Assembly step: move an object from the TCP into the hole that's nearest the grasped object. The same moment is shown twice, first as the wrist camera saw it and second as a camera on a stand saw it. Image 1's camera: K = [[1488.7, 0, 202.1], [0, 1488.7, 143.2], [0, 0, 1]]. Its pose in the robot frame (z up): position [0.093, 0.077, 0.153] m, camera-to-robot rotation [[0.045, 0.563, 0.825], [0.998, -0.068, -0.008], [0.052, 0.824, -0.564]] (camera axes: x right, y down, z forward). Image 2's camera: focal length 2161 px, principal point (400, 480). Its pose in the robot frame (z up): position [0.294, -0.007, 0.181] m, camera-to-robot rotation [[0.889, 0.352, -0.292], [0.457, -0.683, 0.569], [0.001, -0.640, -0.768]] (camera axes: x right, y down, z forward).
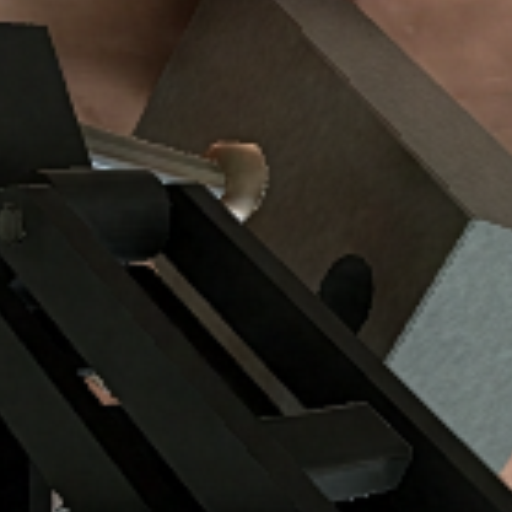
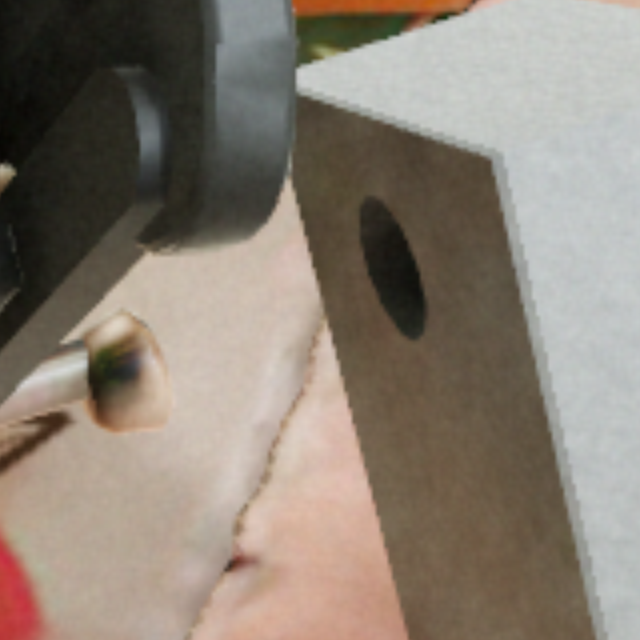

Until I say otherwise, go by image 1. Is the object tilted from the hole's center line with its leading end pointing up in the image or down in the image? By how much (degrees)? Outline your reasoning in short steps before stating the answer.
Leading end at (248, 186)
10 mm back along its center line: (171, 165)
If it were straight, that would be at (170, 162)
The difference has a component of 2.6 px down in the image
At about 9.48 px/mm, that's 2.6 / 9.48 = 0.3 mm
Its back end leans asin(0.3 / 10) = 2° that way, so its leading end points up in the image
Final answer: Up, 2°
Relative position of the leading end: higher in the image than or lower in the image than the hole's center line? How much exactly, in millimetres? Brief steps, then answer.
Leading end at (248, 186), hole at (343, 299)
Gap along the axis ≈ 16.4 mm
Pushed straight in, it lands at (366, 224)
Its miss has a component of 78.1 px up in the image
Scale that way ≈ 8.79 px/mm
Offset = 78.1 / 8.79 = 8.9 mm
Final answer: Higher, 8.9 mm
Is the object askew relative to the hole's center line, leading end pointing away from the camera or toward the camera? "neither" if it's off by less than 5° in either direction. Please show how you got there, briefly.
If it were straight, the object would be seen about 59° from end-on
It's seen about 57° from end-on
Its back end leans 59 - 57 = 2° toward the camera, so its leading end points away from the camera
Final answer: neither
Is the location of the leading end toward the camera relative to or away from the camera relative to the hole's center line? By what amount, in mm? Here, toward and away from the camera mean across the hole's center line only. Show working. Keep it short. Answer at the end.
Image 1: leading end at (248, 186), hole at (343, 299)
Image 2: leading end at (155, 363), hole at (391, 268)
Let g be the gap along the axis, d the offset away from image 1's camera, and s the offset downward in image 1
s ≈ -8.9 mm
In image 1 it looks 13.2 mm out along the axis: 0.81 g + 0.58 d + 0.02 s = 13.2
In image 2 it looks 0.8 mm across the axis (down is positive): 1.0 d - 0.09 s = 0.8
Solving: g = 16.5 mm, d = 0.0 mm
Final answer: 0.0 mm
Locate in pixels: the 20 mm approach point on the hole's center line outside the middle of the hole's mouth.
(196, 257)
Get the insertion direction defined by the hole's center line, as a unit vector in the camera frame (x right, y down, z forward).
[0.83, 0.28, 0.48]
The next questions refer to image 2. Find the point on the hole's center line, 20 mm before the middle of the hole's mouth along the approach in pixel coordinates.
(129, 362)
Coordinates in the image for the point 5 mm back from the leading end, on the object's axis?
(90, 384)
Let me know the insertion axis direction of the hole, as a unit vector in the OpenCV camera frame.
[0.89, -0.35, 0.29]
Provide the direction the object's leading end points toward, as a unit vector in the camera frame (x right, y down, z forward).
[0.90, -0.31, 0.32]
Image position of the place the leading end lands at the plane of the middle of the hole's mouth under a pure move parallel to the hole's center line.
(359, 291)
